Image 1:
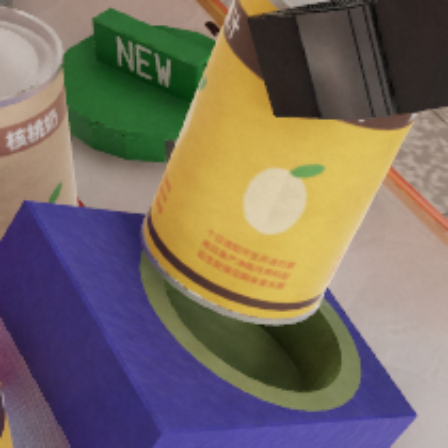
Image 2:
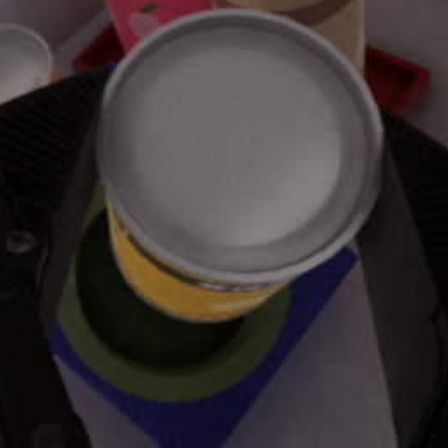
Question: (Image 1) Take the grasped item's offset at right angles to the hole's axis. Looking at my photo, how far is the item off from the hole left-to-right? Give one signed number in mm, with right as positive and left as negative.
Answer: -15.6 mm

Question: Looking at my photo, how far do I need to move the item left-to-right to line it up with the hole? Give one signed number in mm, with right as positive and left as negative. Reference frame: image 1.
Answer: +15.6 mm

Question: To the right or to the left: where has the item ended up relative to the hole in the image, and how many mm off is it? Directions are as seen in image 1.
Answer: To the left, 15.6 mm

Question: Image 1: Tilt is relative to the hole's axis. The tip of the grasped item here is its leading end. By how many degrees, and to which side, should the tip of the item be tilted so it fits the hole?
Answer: 9° to the left

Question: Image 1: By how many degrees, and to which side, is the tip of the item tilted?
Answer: 9° to the right

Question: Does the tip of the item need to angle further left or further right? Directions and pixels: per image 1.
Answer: Further left

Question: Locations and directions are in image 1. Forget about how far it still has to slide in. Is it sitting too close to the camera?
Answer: No

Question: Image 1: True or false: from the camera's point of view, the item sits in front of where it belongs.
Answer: False

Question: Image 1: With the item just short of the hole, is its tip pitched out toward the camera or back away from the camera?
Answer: Back away from the camera

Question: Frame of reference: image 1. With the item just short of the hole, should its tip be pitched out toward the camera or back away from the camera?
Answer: Out toward the camera
